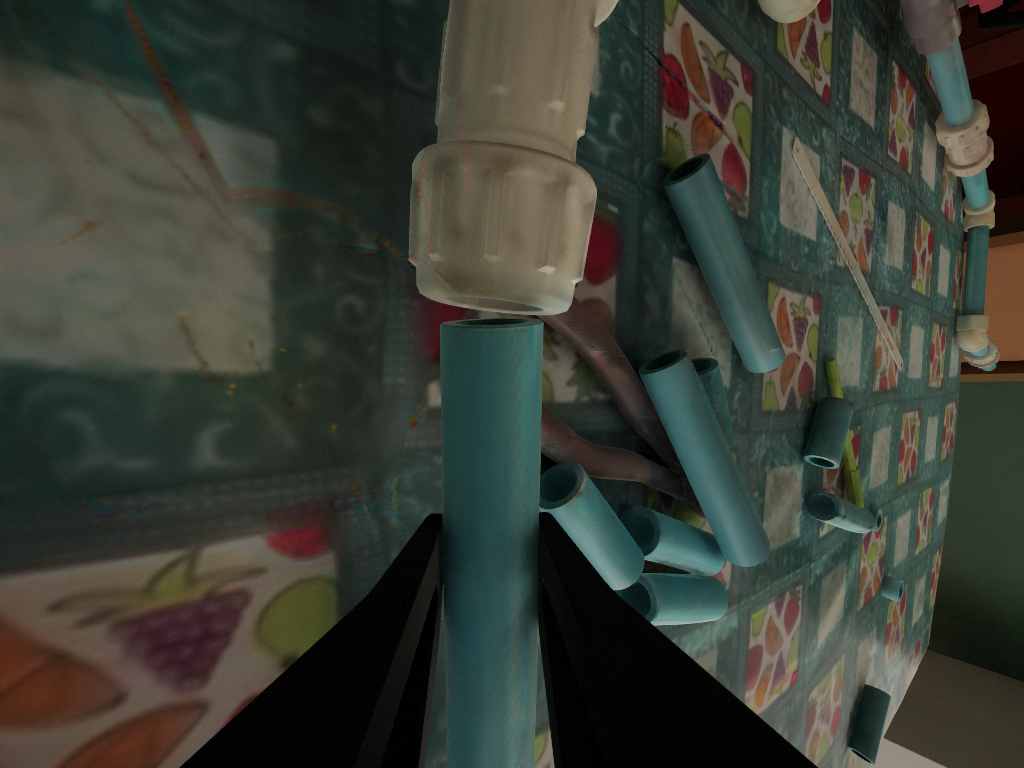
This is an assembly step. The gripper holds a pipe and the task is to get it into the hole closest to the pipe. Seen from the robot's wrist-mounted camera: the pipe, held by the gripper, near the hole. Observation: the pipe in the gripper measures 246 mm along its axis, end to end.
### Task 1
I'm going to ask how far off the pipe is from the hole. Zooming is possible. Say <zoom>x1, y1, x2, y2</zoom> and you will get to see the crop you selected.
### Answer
<zoom>240, 230, 750, 740</zoom>
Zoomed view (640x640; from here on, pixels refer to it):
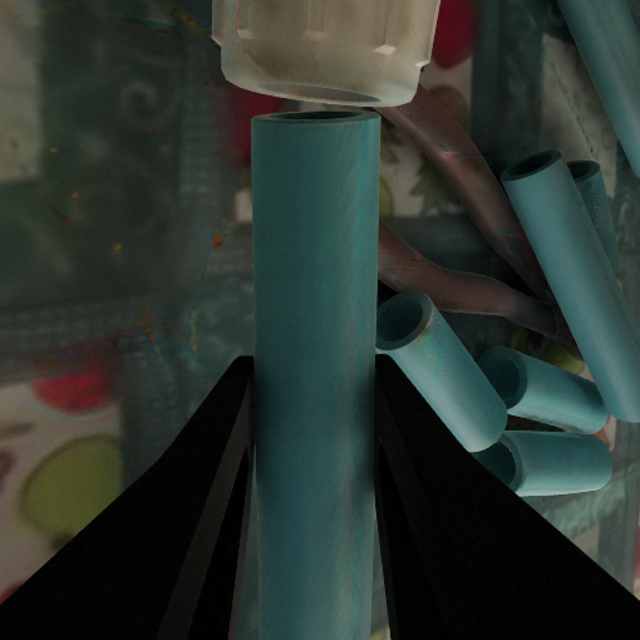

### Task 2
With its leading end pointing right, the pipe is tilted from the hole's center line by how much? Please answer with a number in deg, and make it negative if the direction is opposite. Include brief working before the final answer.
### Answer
Leading end at (316, 111)
50 mm back along its center line: (314, 396)
If it were straight, that would be at (283, 412)
The difference has a component of 29.8 px right
At about 5.82 px/mm, that's 29.8 / 5.82 = 5.1 mm
Its rear end leans asin(5.1 / 50) = 6° that way, so its leading end points left
=> -6

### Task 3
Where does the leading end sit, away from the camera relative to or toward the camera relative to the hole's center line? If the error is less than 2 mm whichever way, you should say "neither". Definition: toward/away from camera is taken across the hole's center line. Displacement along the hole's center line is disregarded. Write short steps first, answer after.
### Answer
Leading end at (316, 111), hole at (319, 94)
Gap along the axis ≈ 4.2 mm
Pushed straight in, it lands at (319, 85)
Its miss has a component of 8.5 px toward the camera
Scale that way ≈ 0.69 px/mm
Offset = 8.5 / 0.69 = 12.3 mm
=> Toward

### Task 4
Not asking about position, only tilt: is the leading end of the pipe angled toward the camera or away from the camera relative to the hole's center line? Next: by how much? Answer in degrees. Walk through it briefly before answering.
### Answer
Leading end at (316, 111)
50 mm back along its center line: (314, 396)
If it were straight, that would be at (283, 412)
The difference has a component of 15.2 px away from the camera
At about 2.44 px/mm, that's 15.2 / 2.44 = 6.2 mm
Its rear end leans asin(6.2 / 50) = 7° that way, so its leading end points toward the camera
=> Toward, 7 degrees
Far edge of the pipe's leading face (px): (315, 109)
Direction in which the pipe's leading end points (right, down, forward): [0.01, -0.98, -0.18]
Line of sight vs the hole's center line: 84 degrees
